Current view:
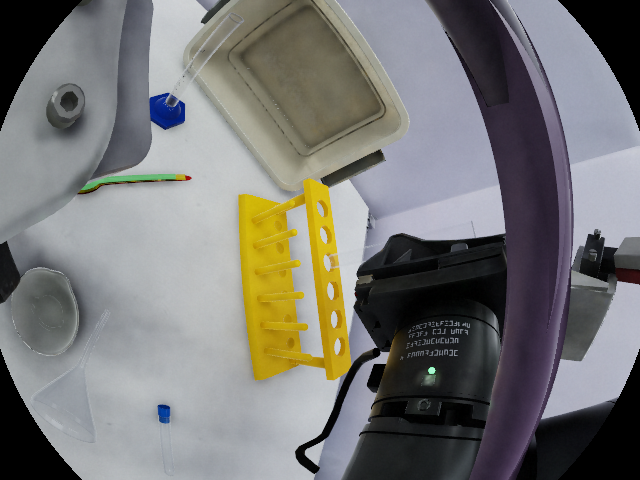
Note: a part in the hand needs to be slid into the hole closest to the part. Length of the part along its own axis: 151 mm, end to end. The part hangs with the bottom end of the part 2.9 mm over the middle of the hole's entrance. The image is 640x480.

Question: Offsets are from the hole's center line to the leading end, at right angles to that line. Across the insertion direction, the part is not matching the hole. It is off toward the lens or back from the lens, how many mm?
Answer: Toward the lens, 8.9 mm.
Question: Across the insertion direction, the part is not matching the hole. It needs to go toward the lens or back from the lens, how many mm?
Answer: Back from the lens, 8.9 mm.
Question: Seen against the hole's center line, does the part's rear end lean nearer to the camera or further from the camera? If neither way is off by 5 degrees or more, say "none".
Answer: none
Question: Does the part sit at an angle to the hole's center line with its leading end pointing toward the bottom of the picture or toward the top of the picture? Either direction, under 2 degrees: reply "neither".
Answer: neither
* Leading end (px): (327, 262)
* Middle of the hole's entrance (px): (329, 262)
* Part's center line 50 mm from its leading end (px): (368, 253)
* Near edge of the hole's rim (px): (324, 263)
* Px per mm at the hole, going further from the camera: 0.5
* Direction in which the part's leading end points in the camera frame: [-0.78, 0.22, 0.59]
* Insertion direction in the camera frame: [-0.79, 0.22, 0.58]
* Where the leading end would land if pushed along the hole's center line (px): (325, 262)
